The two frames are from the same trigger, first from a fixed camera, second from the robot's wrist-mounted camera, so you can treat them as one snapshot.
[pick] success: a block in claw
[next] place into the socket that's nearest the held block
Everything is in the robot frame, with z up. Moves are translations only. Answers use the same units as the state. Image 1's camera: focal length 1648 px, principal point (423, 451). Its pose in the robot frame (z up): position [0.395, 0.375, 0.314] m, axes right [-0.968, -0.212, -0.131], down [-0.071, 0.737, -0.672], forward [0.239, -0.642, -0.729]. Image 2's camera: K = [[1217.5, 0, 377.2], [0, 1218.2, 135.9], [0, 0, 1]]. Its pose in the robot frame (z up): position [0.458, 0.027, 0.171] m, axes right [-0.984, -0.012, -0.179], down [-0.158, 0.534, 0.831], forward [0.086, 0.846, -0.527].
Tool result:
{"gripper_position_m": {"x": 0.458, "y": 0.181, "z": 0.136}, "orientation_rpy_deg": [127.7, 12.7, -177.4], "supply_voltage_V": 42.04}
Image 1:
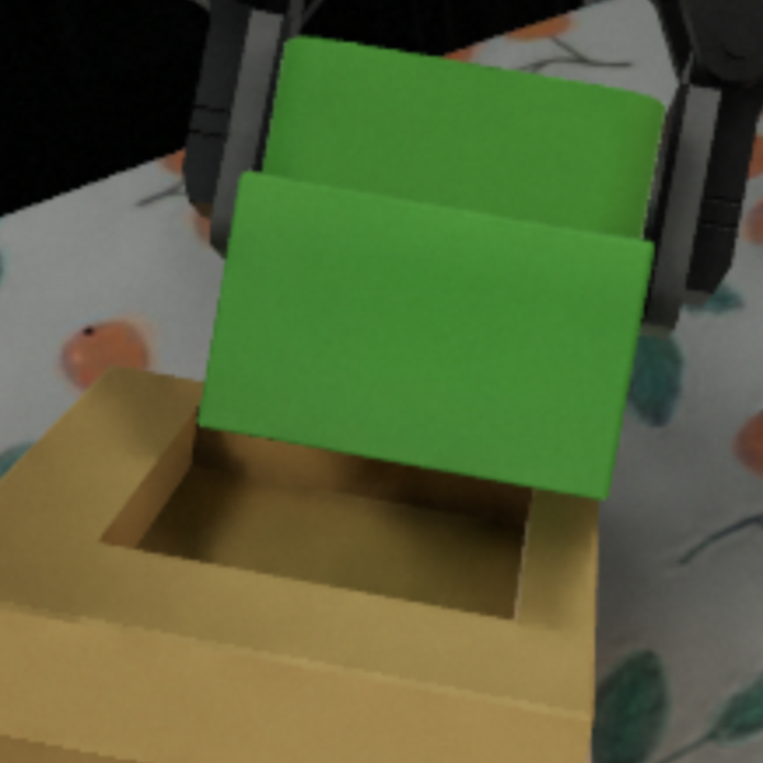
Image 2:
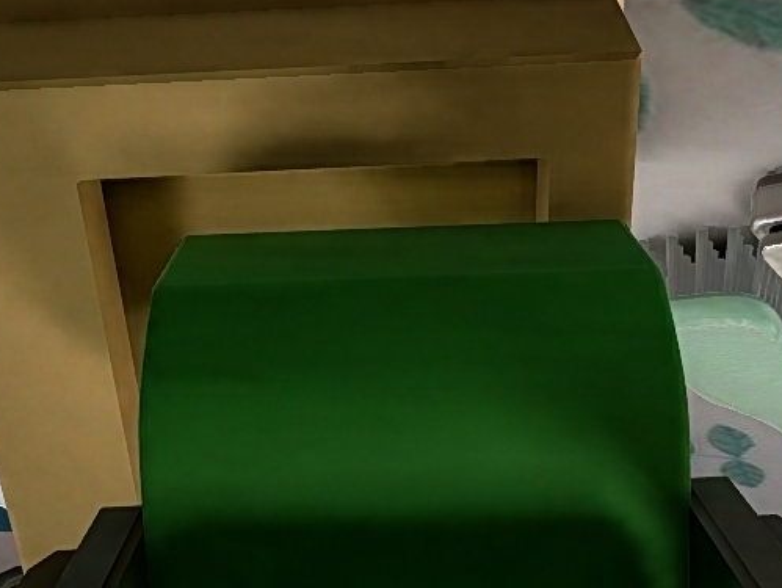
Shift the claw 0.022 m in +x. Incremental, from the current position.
{"x": 0.022, "y": 0.000, "z": 0.000}
